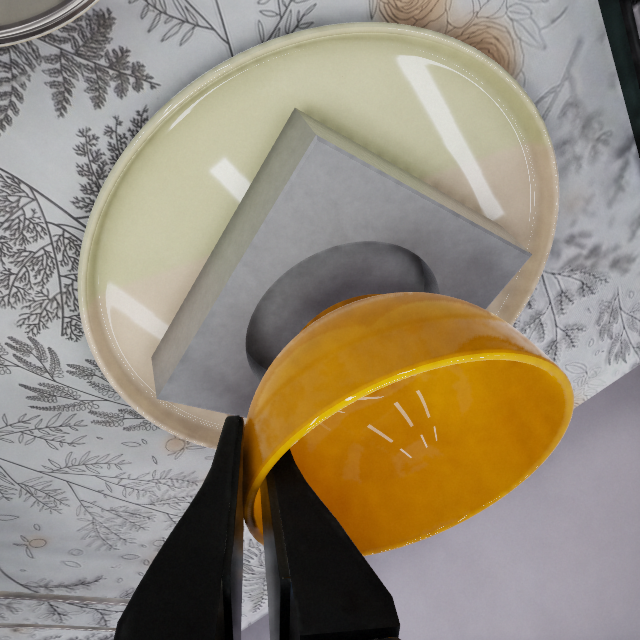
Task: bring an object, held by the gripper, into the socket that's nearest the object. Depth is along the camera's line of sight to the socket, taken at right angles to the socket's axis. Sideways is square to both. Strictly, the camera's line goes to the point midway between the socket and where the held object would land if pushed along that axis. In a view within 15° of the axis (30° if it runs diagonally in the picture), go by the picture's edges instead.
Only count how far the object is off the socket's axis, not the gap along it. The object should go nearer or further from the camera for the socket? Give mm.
Further, 6 mm.
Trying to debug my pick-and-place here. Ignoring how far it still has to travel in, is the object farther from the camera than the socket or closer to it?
Closer
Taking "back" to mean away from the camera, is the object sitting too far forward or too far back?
too far forward
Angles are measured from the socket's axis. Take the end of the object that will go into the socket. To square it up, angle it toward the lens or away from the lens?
Away from the lens
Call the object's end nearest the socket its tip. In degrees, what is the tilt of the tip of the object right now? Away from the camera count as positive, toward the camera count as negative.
-5°
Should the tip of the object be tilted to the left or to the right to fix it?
The tip should be tilted to the left.
